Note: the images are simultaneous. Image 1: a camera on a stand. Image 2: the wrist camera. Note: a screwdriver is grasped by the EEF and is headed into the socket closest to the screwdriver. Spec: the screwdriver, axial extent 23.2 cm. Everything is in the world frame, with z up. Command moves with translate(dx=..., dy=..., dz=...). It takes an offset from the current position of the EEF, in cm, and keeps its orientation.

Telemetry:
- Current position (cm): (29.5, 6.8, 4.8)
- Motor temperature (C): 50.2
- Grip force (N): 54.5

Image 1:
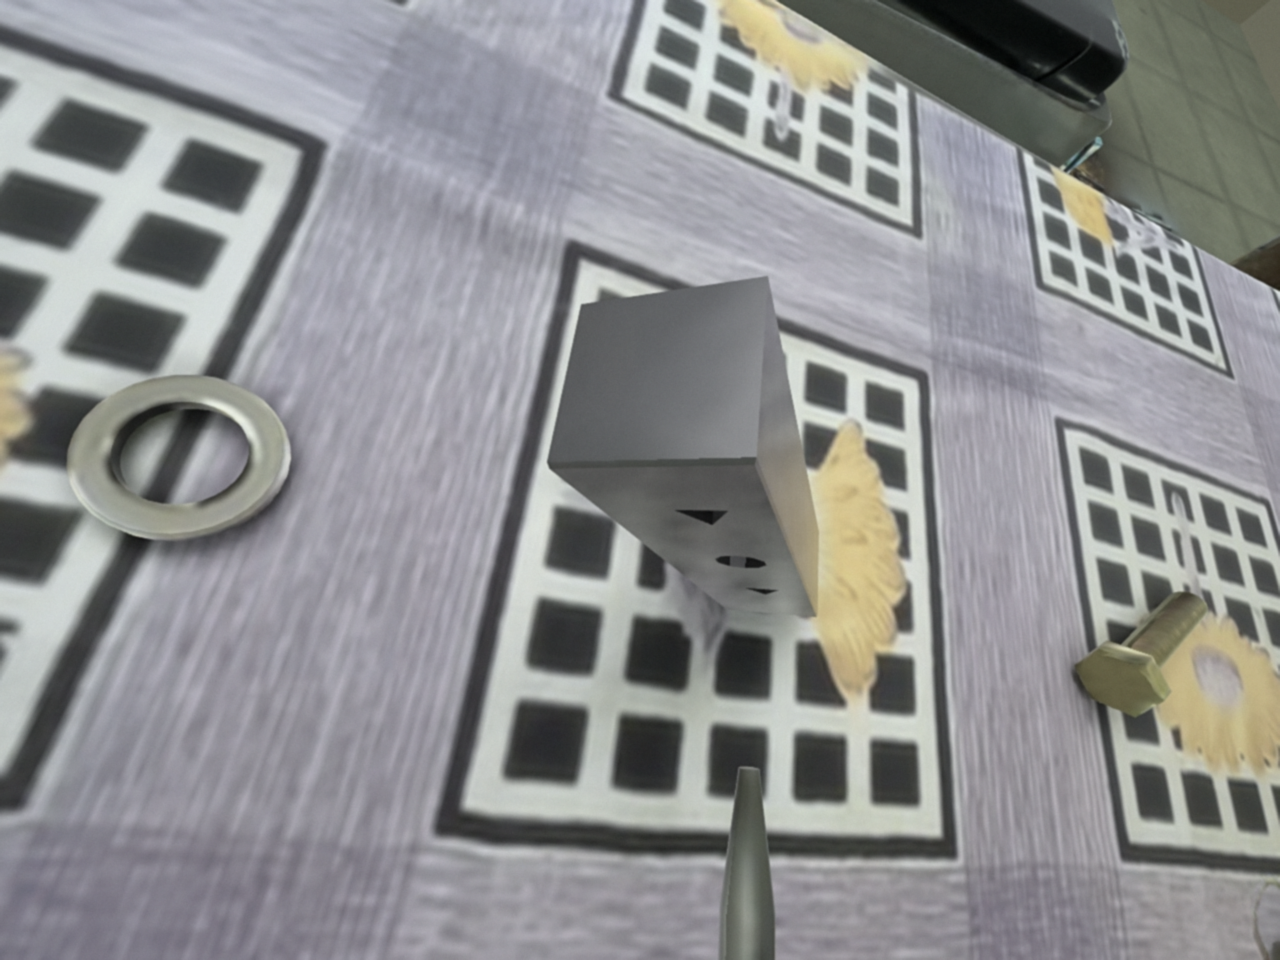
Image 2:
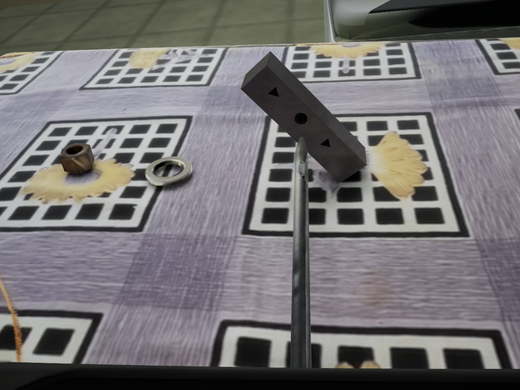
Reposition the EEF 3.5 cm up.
translate(dx=0.0, dy=0.0, dz=3.5)
